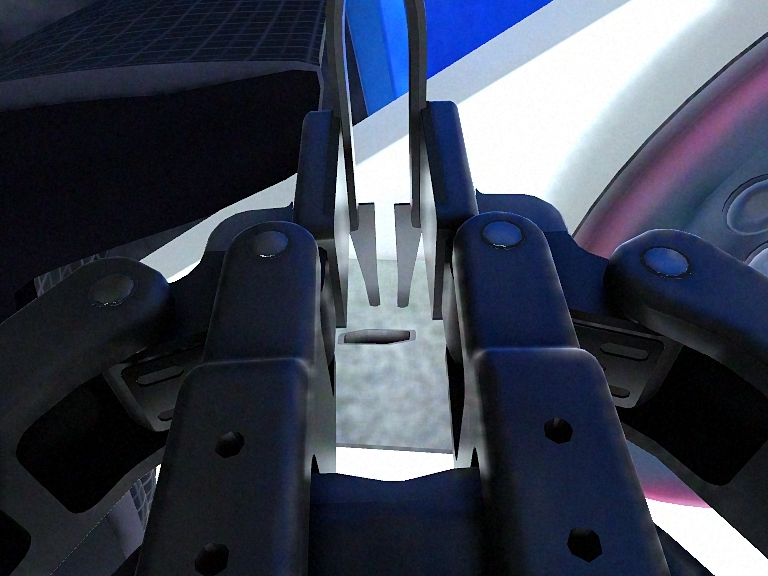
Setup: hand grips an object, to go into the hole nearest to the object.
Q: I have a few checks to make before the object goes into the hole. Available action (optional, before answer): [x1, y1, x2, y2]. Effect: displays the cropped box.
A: [230, 80, 530, 380]
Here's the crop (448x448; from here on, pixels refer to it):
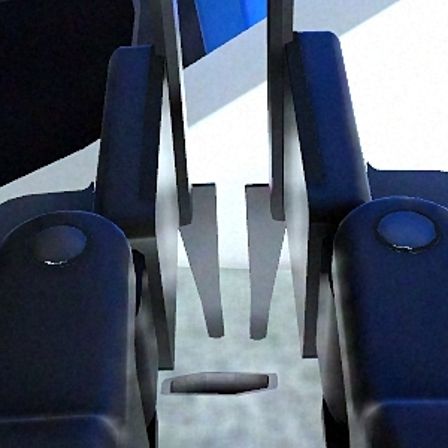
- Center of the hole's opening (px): (219, 383)
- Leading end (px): (237, 337)
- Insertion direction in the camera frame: [0.03, 0.78, 0.63]
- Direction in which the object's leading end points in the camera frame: [0.04, 0.78, 0.62]
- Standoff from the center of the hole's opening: 0.014 m
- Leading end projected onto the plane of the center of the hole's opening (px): (239, 398)
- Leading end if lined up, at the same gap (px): (216, 323)

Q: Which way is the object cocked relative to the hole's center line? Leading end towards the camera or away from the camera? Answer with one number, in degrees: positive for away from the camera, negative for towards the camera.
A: -1

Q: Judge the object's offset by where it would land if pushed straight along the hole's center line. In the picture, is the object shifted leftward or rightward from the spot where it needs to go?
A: It's shifted rightward.

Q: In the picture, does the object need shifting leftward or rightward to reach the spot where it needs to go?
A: It needs shifting leftward.

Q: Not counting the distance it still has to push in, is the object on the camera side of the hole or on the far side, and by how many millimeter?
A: On the camera side, 4 mm.

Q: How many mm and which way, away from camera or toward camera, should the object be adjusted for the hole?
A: 4 mm away from the camera.
